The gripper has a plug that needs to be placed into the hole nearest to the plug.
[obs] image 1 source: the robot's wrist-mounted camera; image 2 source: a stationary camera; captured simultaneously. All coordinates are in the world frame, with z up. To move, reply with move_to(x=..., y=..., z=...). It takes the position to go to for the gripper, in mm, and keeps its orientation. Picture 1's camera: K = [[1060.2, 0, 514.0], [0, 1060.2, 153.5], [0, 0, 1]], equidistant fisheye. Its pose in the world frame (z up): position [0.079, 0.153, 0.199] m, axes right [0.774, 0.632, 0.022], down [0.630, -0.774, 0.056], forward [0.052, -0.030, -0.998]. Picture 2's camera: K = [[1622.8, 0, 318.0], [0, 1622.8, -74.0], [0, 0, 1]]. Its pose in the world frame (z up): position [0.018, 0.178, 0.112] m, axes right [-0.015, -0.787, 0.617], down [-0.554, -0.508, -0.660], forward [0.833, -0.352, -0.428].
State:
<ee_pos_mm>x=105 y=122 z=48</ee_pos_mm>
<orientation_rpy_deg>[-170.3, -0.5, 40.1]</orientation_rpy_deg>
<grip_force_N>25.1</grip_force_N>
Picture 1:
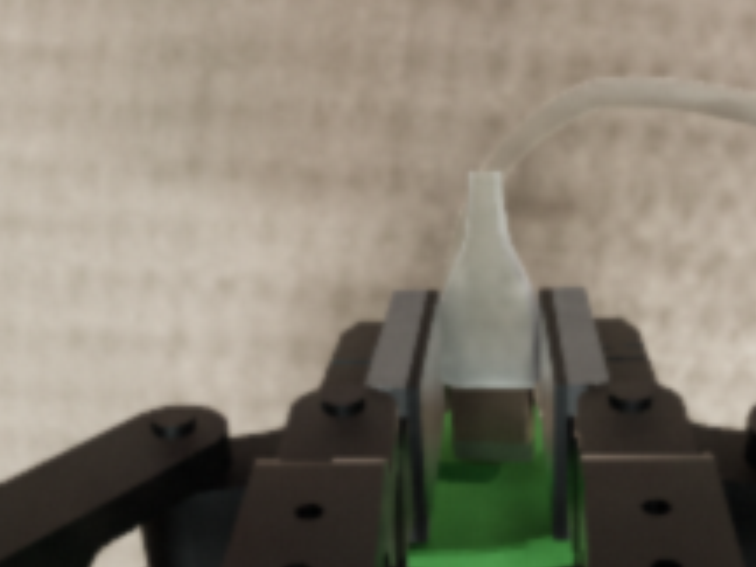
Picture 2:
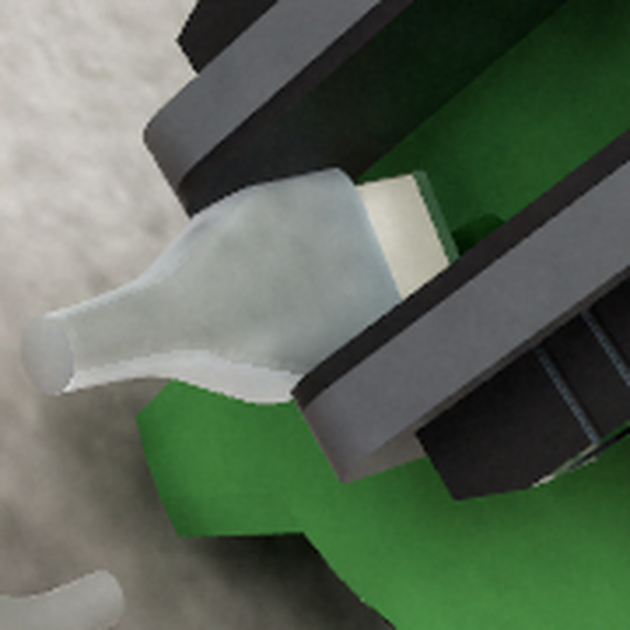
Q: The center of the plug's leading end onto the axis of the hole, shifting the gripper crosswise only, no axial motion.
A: move_to(x=99, y=117, z=48)
